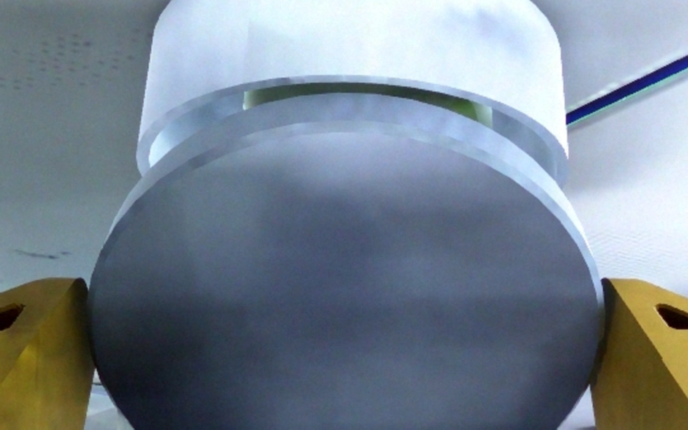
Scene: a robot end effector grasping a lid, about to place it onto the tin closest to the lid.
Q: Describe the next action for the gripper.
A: Tilt the lid's tail end 35° further from the camera, pivoting on its leading end. Move the lid 3.2 mm further from the camera. Then push it straight on.
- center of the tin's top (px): (355, 181)
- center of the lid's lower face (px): (350, 312)
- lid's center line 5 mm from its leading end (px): (349, 336)
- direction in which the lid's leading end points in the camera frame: [-0.04, -0.52, 0.85]
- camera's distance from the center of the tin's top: 13.3 cm
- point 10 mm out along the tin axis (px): (353, 243)
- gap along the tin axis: 21.3 mm
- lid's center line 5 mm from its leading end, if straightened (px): (349, 347)
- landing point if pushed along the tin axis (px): (354, 173)
